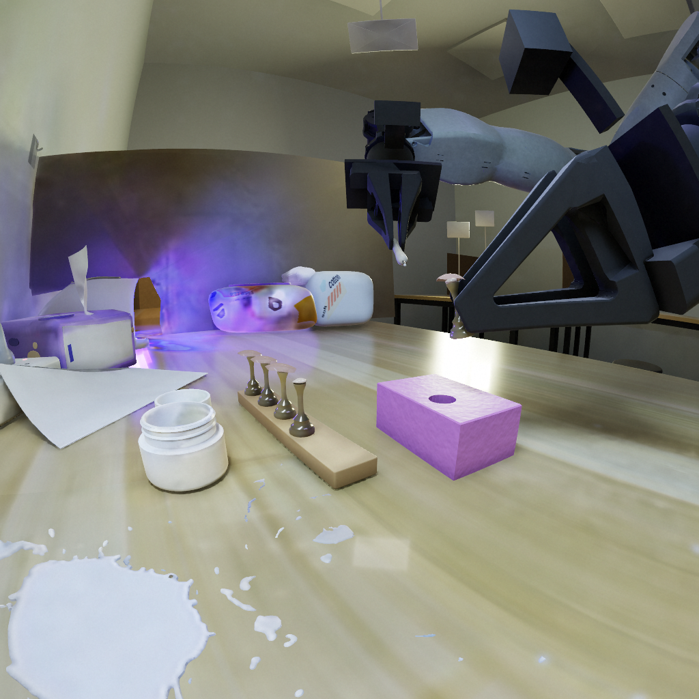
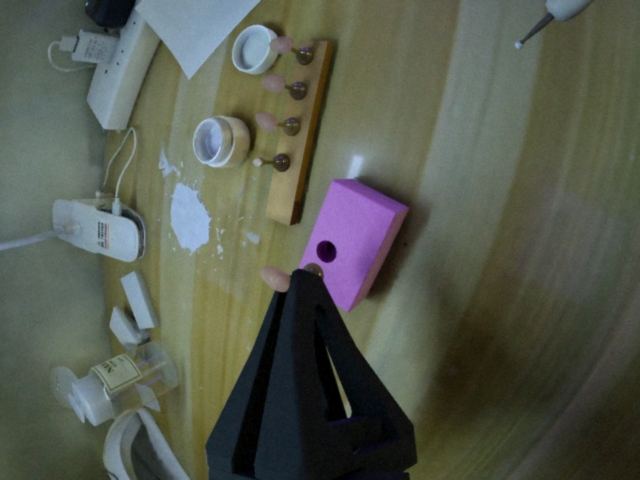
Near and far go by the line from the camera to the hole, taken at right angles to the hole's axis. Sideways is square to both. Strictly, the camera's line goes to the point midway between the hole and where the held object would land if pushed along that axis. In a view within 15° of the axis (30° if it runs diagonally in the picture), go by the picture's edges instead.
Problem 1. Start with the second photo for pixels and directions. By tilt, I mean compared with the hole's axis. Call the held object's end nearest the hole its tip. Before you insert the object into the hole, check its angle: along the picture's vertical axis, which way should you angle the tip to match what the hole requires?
Up

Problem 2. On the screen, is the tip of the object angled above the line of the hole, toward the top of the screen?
No

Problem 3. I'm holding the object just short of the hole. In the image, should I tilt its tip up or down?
Up

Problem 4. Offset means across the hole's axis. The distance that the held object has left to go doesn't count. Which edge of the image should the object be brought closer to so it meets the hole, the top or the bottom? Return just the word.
top

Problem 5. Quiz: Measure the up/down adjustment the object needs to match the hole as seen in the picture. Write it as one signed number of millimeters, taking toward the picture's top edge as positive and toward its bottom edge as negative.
+7.7 mm

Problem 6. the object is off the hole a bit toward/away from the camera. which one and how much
toward, 4.8 mm

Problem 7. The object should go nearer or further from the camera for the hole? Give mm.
Further, 4.8 mm.
